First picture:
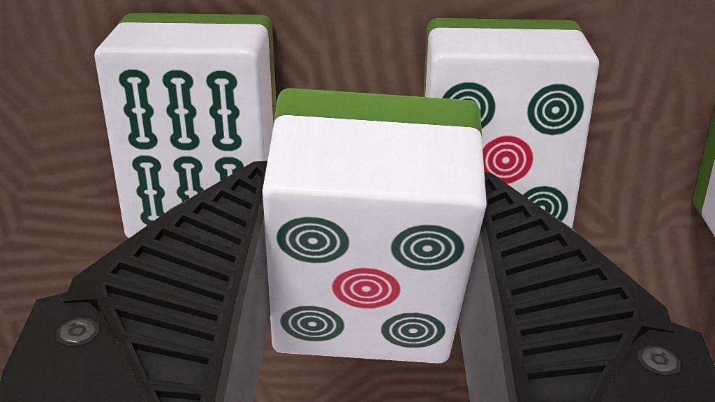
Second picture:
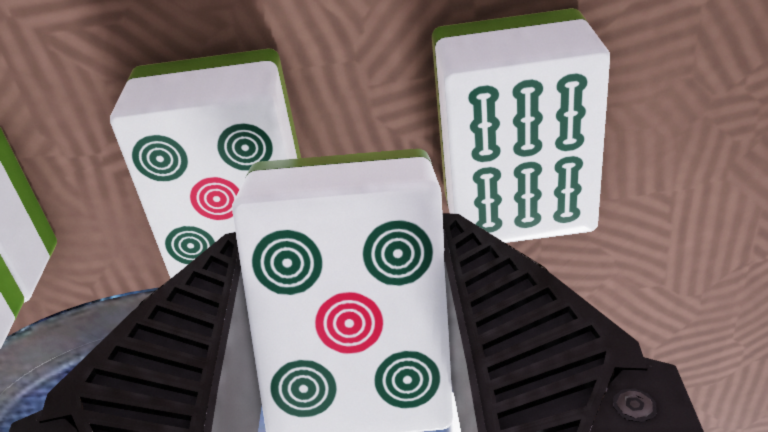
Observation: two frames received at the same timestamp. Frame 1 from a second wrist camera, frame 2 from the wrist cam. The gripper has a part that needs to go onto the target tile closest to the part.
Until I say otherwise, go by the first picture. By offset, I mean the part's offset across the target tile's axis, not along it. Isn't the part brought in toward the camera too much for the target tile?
Yes

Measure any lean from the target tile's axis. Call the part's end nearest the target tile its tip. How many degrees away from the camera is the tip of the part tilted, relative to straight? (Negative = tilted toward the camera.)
-17°

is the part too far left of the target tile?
yes

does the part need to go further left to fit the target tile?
no

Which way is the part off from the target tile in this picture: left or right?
left

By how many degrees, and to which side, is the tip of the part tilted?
3° to the right

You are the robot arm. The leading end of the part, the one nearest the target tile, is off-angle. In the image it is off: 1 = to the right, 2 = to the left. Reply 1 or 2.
1

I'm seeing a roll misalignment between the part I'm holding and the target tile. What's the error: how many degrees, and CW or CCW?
3° CW

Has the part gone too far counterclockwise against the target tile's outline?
No

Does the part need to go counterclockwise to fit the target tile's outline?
Yes
